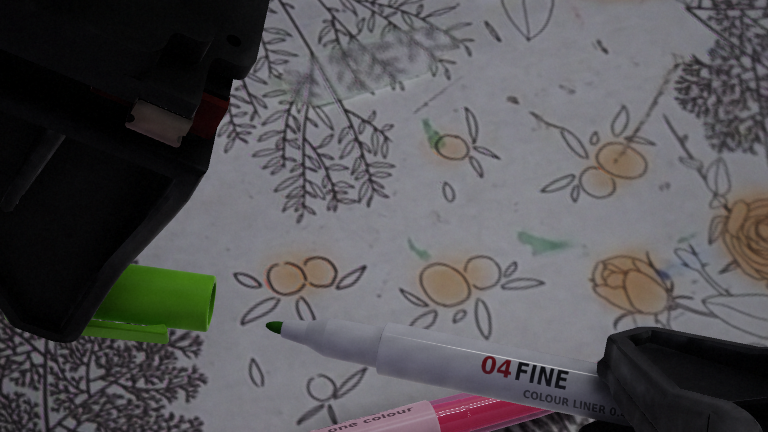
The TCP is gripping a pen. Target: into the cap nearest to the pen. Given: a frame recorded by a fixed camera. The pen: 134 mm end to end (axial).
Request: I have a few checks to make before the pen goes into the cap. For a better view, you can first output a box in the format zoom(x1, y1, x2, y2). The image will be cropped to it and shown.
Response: zoom(110, 112, 430, 432)
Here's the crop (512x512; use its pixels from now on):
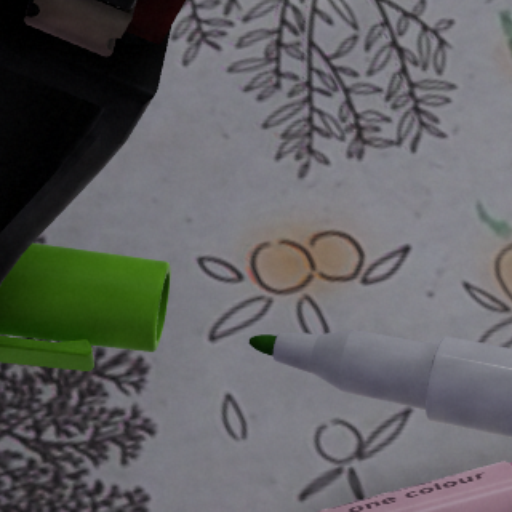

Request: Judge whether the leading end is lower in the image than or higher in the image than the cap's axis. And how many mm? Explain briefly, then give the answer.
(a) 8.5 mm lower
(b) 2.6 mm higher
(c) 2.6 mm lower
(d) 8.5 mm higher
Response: Leading end at [249, 340], cap at [161, 307]
Gap along the axis ≈ 11.4 mm
Pushed straight in, it lands at [155, 328]
Its miss has a component of 21.7 px down in the image
Scale that way ≈ 8.29 px/mm
Offset = 21.7 / 8.29 = 2.6 mm
Final answer: c

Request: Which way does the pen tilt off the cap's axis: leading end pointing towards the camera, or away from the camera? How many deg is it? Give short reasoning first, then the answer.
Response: If it were straight, the pen would be seen about 87° from end-on
It's seen about 75° from end-on
Its back end leans 87 - 75 = 12° towards the camera, so its leading end points away from the camera
Final answer: 12° away

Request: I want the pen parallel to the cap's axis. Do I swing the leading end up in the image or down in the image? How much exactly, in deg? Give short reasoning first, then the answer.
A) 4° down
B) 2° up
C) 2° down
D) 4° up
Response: Leading end at [249, 340]
20 mm back along its center line: [408, 372]
If it were straight, that would be at [414, 362]
The difference has a component of 10.7 px down in the image
At about 8.4 px/mm, that's 10.7 / 8.4 = 1.3 mm
Its back end leans asin(1.3 / 20) = 4° that way, so its leading end points up in the image
Final answer: A

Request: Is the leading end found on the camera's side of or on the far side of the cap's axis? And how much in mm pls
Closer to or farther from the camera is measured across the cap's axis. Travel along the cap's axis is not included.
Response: Unclear from this view: somewhere between 10.0 mm to the camera's side and 0.0 mm. A closer look or another angle would help.

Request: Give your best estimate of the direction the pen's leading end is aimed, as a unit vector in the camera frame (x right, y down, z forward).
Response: [-0.96, -0.18, 0.22]

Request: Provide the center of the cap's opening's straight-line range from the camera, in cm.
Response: 40.0 cm

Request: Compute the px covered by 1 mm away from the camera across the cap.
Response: 0.7
